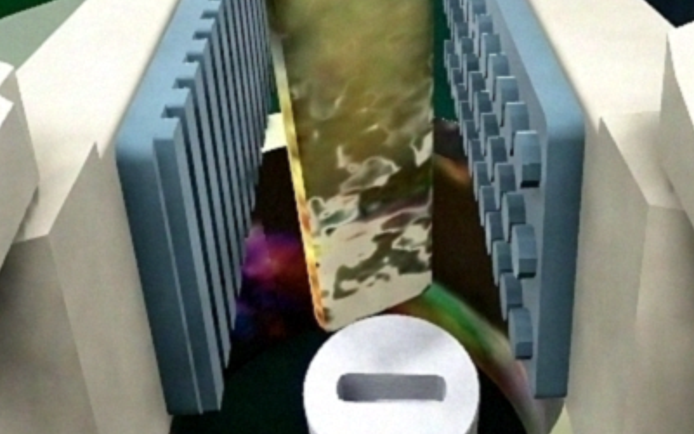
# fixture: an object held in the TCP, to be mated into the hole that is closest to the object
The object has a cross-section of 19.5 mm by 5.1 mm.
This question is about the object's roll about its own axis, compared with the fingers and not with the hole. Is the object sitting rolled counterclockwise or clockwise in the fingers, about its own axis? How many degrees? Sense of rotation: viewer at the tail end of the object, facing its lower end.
23° counterclockwise
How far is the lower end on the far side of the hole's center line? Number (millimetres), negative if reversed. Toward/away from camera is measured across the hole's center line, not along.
0
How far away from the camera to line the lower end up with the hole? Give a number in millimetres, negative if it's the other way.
0
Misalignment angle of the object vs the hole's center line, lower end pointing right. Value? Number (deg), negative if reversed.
0
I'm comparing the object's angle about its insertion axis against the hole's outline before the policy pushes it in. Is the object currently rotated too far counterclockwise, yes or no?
Yes.
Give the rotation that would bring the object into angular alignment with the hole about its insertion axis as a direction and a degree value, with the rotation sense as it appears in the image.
clockwise 27 deg
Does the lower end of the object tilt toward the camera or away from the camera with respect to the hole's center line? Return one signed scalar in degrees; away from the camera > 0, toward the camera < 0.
1
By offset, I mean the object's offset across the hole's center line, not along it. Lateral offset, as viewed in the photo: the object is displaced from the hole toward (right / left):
Left
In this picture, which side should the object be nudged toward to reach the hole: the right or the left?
It should be nudged toward the right.
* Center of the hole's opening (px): [391, 388]
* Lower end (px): [374, 303]
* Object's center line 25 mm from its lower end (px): [366, 207]
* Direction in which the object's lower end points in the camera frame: [0.05, 0.60, 0.80]
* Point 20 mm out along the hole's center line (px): [388, 330]
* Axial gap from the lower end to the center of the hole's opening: 29 mm
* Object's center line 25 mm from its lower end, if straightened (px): [367, 205]
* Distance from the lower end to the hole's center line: 2 mm
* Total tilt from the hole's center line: 1°
